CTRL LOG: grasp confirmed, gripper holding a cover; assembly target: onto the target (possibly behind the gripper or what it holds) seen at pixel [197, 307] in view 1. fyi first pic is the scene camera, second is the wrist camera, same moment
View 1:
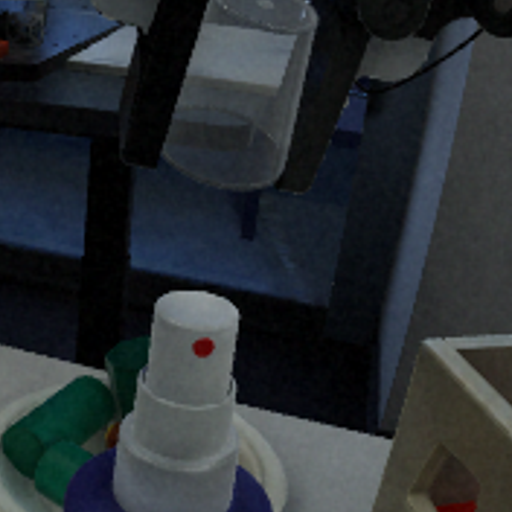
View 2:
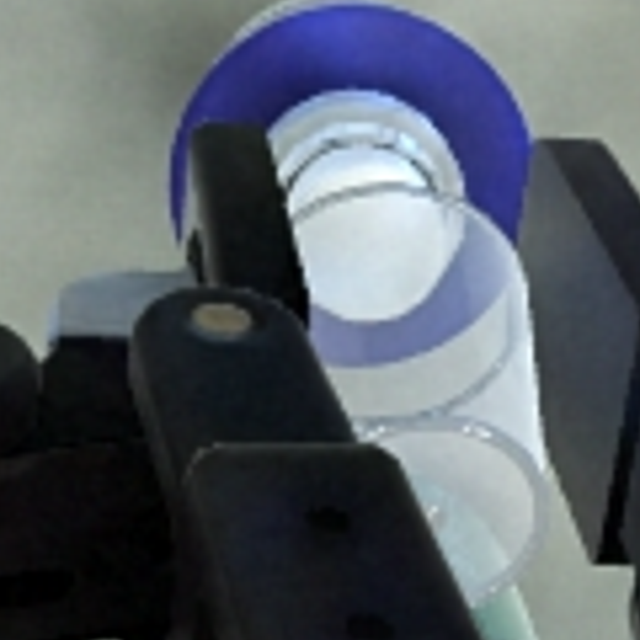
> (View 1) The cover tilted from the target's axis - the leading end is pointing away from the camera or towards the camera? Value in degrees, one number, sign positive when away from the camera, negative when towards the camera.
19

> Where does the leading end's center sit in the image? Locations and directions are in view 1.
(219, 147)

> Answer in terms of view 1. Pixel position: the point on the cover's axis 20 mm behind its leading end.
(248, 58)

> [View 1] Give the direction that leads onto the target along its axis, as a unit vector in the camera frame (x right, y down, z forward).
[-0.09, 0.90, 0.43]

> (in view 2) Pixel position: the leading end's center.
(383, 306)

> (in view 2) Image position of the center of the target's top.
(367, 244)

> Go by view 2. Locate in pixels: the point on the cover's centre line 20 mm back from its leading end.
(409, 433)

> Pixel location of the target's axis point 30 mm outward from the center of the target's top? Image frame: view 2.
(381, 292)

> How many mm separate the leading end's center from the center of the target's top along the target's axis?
34.4 mm

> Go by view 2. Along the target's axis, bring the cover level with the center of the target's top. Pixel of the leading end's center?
(367, 248)

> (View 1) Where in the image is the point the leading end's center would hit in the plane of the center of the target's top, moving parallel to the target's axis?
(198, 308)
